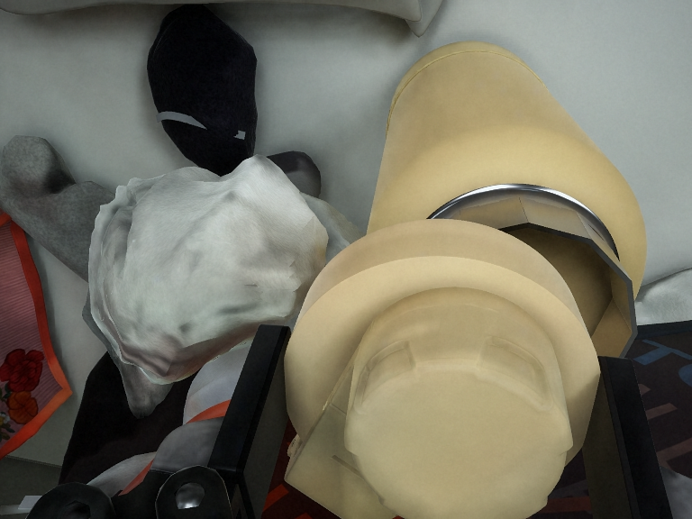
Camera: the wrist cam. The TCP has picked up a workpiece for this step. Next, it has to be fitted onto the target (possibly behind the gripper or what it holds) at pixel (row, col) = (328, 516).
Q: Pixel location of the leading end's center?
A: (435, 346)
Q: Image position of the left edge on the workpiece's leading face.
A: (301, 358)
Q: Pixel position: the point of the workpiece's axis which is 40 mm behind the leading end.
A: (434, 467)
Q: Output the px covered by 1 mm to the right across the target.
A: 3.8
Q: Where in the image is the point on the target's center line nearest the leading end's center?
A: (525, 366)
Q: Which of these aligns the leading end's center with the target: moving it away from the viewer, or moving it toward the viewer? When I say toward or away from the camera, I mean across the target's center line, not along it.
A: Away
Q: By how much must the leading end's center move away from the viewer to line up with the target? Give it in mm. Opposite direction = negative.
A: 9
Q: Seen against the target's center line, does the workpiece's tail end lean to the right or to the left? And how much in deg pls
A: Left, 1°
